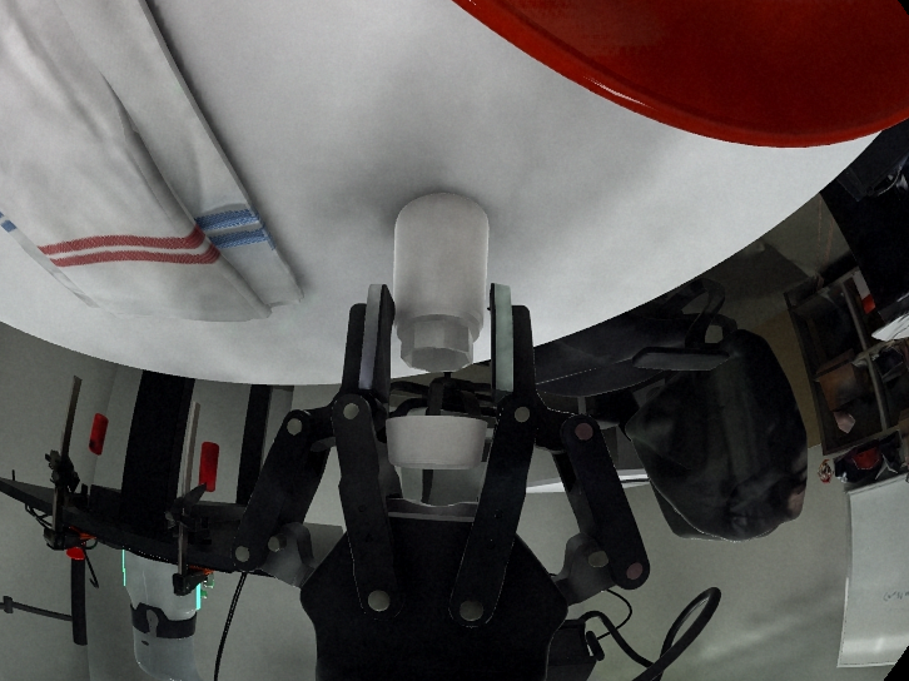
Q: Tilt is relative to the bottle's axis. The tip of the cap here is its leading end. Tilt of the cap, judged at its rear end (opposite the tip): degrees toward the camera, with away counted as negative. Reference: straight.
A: -5°
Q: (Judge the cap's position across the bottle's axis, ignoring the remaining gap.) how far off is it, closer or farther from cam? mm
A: closer, 15.8 mm
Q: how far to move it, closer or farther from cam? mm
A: farther, 15.8 mm
